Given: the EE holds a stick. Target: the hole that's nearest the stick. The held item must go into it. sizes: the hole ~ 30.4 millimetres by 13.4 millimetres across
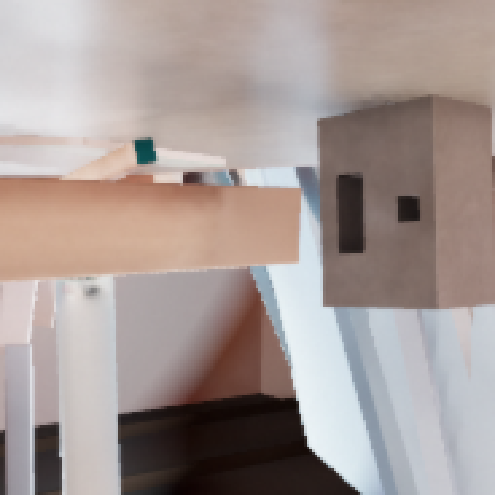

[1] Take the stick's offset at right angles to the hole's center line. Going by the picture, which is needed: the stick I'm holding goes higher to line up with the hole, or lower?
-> higher
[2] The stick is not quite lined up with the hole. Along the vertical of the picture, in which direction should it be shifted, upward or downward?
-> Upward
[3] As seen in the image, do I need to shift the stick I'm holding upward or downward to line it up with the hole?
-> upward
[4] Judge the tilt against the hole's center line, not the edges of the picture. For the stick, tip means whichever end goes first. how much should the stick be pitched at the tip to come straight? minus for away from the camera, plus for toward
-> +5°
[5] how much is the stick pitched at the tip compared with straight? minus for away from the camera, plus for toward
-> -5°
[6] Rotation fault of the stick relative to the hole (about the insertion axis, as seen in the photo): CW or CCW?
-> CW
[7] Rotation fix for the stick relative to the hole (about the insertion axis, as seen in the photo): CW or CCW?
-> CCW
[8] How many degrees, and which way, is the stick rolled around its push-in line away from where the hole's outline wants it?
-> 7° clockwise.
